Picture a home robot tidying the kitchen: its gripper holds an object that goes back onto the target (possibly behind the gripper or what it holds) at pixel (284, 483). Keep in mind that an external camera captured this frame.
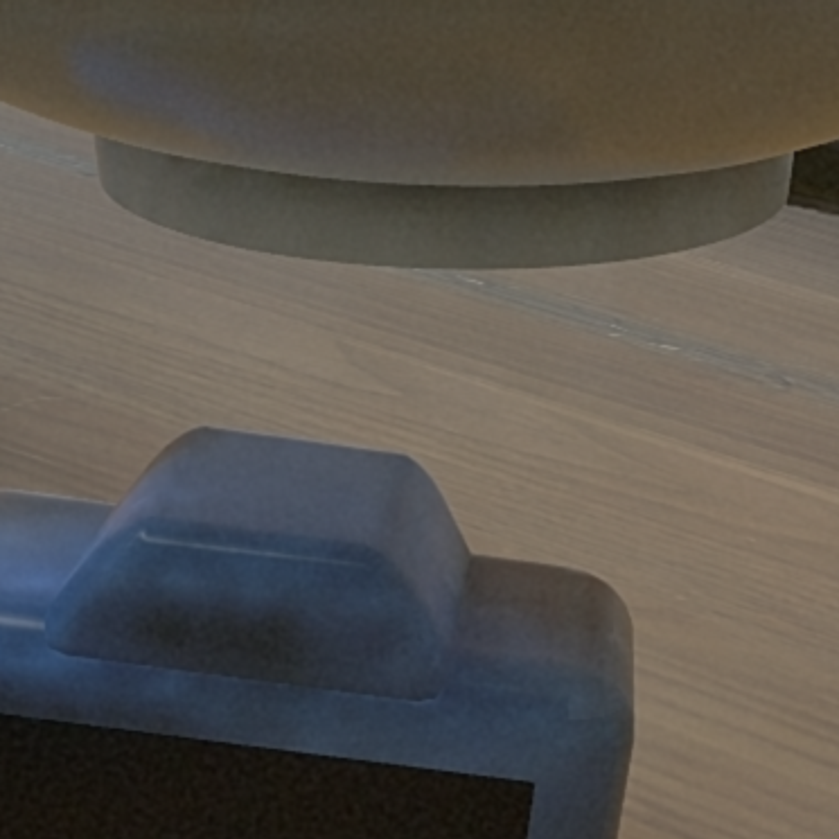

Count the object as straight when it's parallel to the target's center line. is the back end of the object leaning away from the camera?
no
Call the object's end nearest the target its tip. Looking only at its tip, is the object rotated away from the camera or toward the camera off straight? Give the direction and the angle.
Away from the camera, 3°
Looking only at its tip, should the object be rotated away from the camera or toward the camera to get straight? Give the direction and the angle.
Toward the camera, 3°
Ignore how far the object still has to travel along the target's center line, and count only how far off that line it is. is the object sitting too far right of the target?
yes
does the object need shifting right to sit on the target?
no
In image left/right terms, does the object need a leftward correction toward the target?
Yes
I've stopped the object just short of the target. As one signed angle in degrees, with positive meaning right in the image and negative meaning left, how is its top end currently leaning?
-7°
